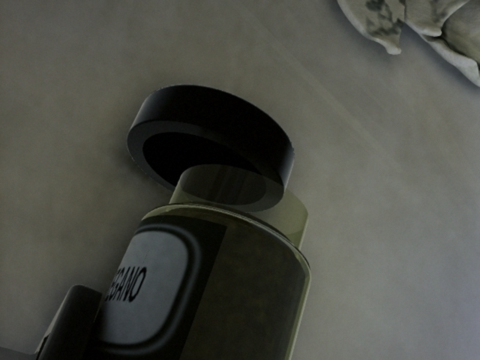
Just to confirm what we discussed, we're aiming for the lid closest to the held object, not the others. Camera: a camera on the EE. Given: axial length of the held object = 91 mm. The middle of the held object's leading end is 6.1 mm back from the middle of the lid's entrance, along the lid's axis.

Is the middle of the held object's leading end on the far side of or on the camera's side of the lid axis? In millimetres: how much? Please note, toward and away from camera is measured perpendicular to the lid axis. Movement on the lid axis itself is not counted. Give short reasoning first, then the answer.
Leading end at [242, 202], lid at [203, 171]
Gap along the axis ≈ 6.1 mm
Pushed straight in, it lands at [250, 182]
Its miss has a component of 6.3 px towards the camera
Scale that way ≈ 1.69 px/mm
Offset = 6.3 / 1.69 = 3.7 mm
=> camera's side, 3.7 mm

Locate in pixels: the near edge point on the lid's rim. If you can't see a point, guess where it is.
[212, 140]

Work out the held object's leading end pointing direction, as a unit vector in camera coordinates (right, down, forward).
[0.31, -0.83, 0.46]

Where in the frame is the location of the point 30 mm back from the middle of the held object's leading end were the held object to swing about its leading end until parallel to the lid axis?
[203, 314]

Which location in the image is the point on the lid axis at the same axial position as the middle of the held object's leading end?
[195, 191]

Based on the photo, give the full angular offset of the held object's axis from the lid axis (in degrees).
1°
